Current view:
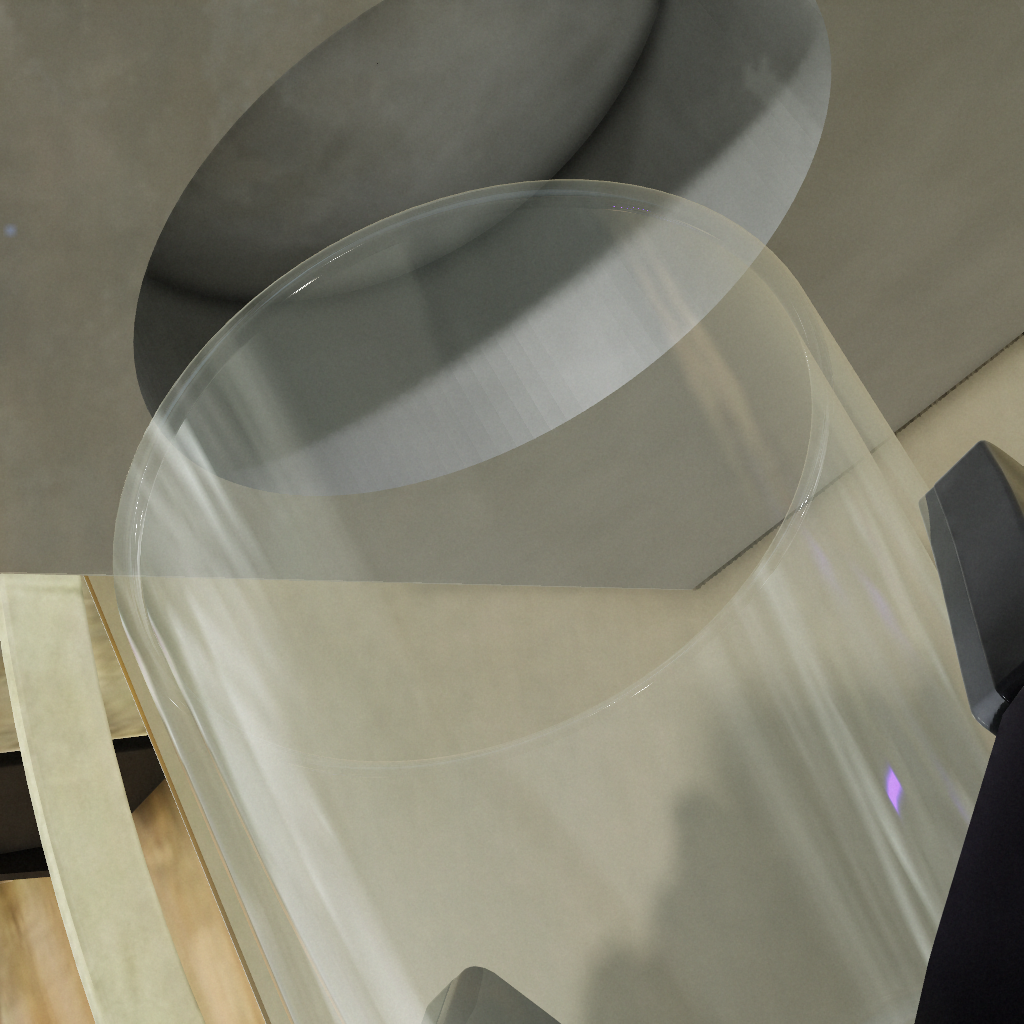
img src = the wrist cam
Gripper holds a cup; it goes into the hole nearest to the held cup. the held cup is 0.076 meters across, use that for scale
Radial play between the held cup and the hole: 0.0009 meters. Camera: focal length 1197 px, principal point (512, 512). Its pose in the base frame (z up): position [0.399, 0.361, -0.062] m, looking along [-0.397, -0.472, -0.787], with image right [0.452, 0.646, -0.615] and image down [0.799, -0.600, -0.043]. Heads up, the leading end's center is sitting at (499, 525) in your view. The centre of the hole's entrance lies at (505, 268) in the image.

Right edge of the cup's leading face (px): (820, 334)
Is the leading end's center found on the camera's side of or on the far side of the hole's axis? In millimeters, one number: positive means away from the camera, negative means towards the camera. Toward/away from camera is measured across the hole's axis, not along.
7.0
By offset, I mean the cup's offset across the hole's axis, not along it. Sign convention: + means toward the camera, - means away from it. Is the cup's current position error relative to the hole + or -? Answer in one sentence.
The error is -.
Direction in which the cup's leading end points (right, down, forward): [-0.34, -0.62, 0.70]
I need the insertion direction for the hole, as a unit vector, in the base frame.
[-1.00, 0.00, 0.00]
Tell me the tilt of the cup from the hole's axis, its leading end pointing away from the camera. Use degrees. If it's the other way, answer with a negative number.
21
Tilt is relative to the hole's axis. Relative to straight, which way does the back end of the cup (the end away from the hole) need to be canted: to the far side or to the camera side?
Far side
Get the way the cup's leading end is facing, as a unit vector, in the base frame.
[-0.93, -0.18, -0.32]
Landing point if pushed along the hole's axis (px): (411, 367)
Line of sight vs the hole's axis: 57 degrees
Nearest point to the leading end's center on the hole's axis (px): (606, 428)
